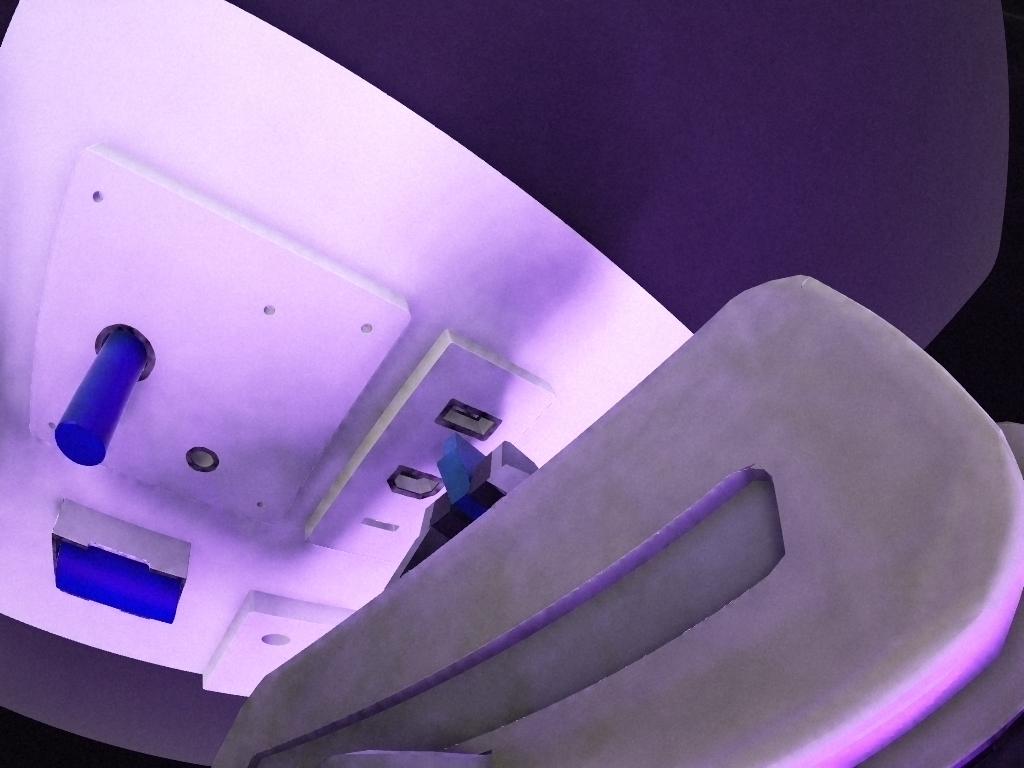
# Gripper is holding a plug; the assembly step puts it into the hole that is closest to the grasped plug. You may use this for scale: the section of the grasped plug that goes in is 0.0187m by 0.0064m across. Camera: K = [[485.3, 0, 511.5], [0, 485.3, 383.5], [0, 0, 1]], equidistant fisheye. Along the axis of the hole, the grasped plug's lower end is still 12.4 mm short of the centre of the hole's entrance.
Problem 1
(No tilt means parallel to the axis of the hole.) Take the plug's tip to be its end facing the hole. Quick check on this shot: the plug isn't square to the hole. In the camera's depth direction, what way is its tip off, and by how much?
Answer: Away from the camera, 11°
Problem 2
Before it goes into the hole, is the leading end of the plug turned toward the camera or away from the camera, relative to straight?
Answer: away
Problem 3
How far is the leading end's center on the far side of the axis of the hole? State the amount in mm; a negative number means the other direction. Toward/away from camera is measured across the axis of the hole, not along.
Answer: +2.1
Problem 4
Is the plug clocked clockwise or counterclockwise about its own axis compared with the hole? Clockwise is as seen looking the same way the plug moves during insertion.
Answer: clockwise
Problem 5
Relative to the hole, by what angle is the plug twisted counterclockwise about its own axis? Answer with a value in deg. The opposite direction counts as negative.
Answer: -11
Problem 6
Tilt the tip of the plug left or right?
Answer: Left
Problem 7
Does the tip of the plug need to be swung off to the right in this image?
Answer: No.
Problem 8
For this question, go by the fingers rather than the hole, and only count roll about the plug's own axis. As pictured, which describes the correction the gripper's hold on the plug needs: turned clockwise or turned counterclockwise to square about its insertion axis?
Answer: It needs to be turned counterclockwise.
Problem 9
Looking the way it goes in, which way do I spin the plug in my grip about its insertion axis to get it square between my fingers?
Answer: Counterclockwise
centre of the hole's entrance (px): (469, 421)
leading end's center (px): (468, 452)
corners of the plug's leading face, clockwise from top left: (442, 442), (455, 431), (492, 461), (479, 471)
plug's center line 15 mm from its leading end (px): (470, 480)
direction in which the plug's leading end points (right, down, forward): [-0.13, -0.48, 0.87]
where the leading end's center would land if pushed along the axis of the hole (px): (460, 428)
